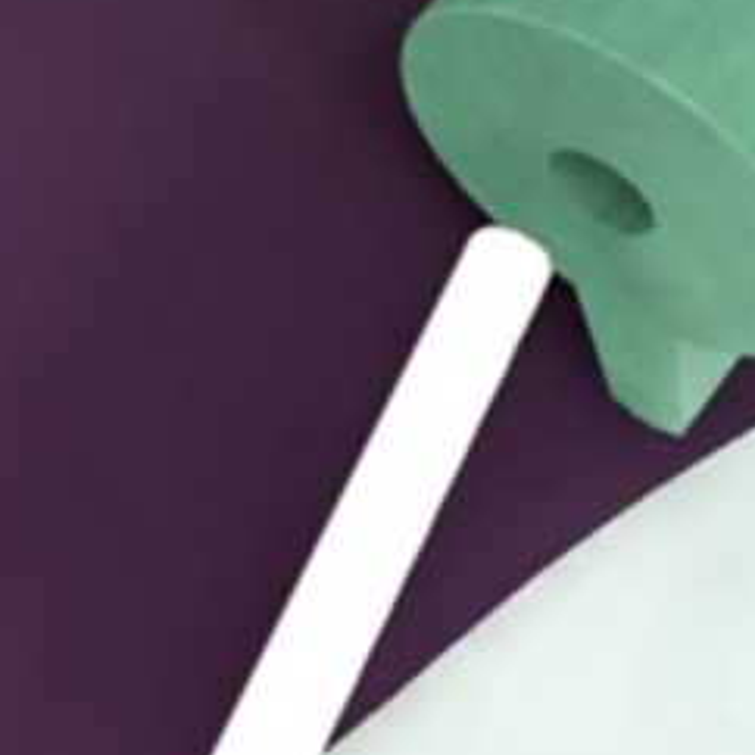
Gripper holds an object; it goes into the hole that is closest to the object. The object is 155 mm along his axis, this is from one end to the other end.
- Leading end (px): (515, 246)
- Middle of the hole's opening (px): (601, 192)
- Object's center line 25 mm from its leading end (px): (405, 469)
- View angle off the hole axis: 66°
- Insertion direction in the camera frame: [0.63, -0.74, 0.25]
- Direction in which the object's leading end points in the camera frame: [0.46, -0.84, 0.29]
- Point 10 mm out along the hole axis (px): (542, 267)
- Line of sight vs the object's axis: 68°
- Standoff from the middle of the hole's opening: 10 mm
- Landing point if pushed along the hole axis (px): (573, 172)
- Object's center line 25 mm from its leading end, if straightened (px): (360, 441)
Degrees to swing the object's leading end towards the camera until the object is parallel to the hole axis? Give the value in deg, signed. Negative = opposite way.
1
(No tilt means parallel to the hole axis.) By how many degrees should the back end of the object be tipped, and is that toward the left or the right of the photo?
11°, toward the left.
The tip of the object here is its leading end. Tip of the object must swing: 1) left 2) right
2
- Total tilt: 11°
